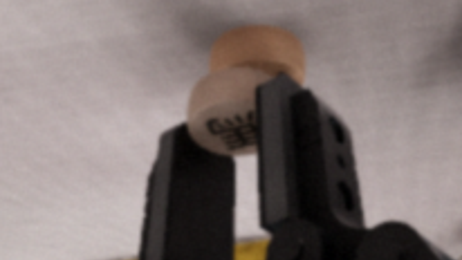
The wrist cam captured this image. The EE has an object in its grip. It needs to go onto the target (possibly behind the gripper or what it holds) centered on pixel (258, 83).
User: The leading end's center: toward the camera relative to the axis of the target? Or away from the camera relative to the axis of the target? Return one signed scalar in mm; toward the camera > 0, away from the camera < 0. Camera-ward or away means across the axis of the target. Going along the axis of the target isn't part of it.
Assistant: +0.6
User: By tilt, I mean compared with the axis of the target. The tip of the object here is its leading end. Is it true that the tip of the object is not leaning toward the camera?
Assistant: Yes
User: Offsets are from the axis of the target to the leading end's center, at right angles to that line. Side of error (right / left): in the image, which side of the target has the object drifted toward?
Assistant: Left
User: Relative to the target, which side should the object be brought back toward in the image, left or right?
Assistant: Right
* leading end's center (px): (238, 97)
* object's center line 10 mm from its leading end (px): (238, 129)
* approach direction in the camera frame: [-0.04, -0.90, 0.44]
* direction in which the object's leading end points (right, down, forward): [-0.05, -0.79, 0.61]
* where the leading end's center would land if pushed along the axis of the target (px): (238, 82)
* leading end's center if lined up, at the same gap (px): (258, 97)
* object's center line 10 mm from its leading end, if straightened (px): (238, 133)
